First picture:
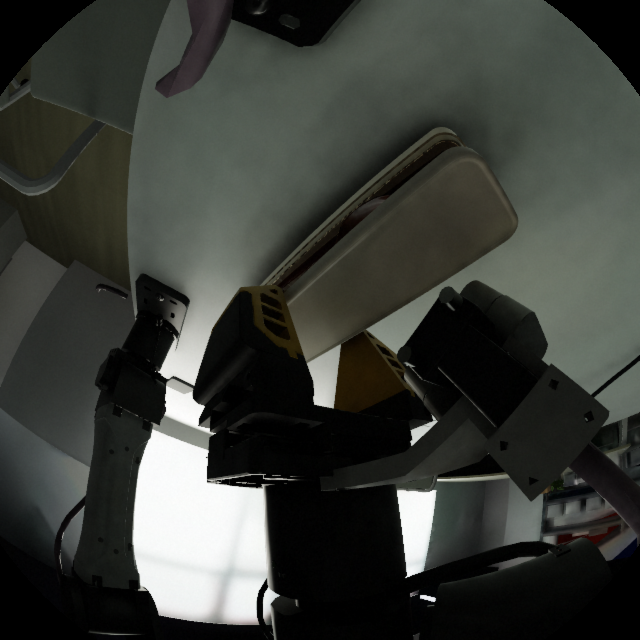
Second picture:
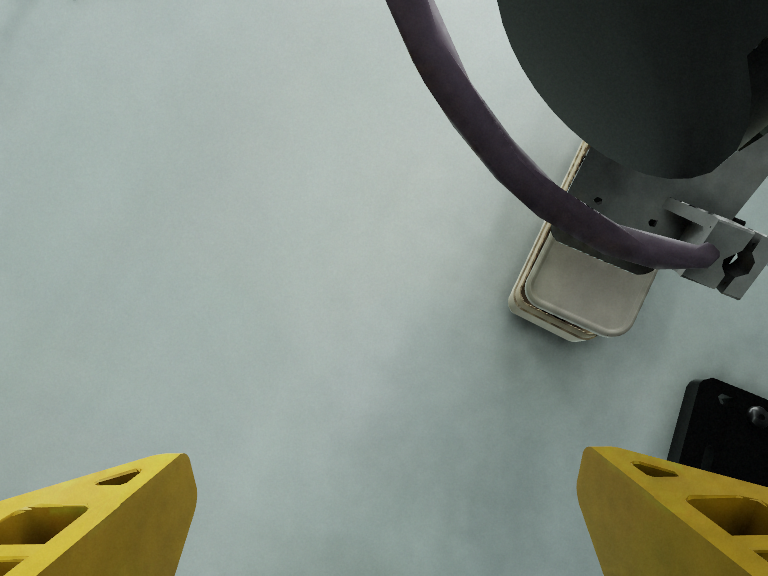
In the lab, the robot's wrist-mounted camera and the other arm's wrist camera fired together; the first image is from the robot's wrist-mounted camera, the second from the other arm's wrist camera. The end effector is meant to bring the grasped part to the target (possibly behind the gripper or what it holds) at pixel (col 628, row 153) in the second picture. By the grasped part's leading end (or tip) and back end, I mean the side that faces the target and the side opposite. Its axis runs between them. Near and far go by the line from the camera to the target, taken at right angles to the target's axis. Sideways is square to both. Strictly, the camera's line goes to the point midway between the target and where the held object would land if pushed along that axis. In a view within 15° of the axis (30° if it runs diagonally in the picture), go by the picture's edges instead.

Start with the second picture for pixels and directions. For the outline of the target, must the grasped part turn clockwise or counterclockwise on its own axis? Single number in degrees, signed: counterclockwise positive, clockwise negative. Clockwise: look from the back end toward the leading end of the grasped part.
0.7
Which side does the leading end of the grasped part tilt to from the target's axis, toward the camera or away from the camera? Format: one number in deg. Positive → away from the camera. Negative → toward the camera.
9.8
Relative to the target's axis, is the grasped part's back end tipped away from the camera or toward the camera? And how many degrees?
Toward, 9.8°
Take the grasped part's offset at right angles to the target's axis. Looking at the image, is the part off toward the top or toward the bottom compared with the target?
It's off toward the bottom of the image.
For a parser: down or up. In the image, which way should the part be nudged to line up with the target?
up
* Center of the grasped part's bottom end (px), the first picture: (317, 314)
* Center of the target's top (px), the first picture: (326, 280)
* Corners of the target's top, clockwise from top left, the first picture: (231, 323), (449, 129), (506, 210), (275, 346)
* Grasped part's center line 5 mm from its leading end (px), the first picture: (318, 321)
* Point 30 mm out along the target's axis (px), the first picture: (317, 317)
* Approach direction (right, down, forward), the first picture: [0.19, -0.81, 0.55]
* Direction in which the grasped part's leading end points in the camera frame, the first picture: [-0.02, -0.83, 0.56]
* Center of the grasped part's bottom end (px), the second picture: (659, 127)
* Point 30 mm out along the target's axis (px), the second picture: (659, 124)
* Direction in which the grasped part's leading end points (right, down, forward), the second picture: [0.19, 0.20, 0.96]
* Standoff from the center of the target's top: 29.7 mm
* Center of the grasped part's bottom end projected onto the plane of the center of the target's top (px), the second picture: (629, 156)
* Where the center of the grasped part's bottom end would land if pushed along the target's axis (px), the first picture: (326, 278)
